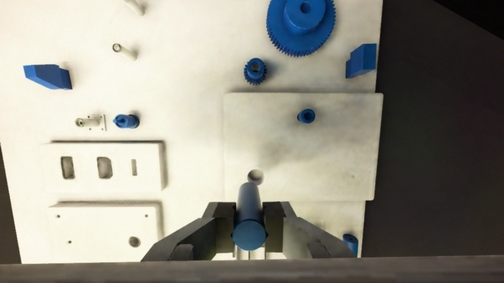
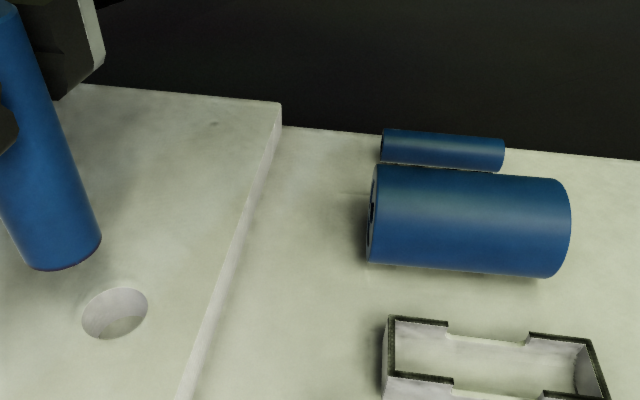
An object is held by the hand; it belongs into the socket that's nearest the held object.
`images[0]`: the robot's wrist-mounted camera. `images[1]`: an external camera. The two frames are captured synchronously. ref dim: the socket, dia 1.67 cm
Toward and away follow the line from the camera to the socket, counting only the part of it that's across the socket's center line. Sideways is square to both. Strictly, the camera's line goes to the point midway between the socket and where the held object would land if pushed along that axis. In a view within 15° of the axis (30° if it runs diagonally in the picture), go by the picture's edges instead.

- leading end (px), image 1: (248, 191)
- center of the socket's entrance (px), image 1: (256, 177)
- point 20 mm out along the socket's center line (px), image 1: (256, 185)
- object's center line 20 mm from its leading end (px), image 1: (249, 204)
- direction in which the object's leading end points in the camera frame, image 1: [-0.03, -0.09, 1.00]
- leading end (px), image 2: (63, 245)
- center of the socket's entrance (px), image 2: (115, 311)
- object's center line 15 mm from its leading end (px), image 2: (39, 191)
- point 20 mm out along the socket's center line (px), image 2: (95, 262)
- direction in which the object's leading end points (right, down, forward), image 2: [-0.02, 0.77, 0.64]
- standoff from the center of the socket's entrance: 32.9 mm
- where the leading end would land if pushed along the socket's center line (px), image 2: (103, 333)
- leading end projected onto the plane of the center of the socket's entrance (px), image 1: (249, 177)
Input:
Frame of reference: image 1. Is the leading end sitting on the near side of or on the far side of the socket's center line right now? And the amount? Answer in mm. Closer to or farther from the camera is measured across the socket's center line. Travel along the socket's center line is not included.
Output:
0.4 mm to the near side
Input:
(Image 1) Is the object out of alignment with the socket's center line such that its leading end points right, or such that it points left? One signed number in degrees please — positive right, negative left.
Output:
-1
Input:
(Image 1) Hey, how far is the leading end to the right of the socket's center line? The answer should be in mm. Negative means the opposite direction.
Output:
-6.8
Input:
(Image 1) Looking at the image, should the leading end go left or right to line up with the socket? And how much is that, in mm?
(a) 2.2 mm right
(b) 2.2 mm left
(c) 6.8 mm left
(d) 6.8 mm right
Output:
d
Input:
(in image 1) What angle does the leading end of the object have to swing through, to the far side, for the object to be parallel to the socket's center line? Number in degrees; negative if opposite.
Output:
-1
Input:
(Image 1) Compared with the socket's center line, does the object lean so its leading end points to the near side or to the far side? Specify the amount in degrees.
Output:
1° to the far side
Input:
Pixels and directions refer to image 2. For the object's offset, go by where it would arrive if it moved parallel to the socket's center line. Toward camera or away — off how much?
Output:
5.0 mm toward the camera.
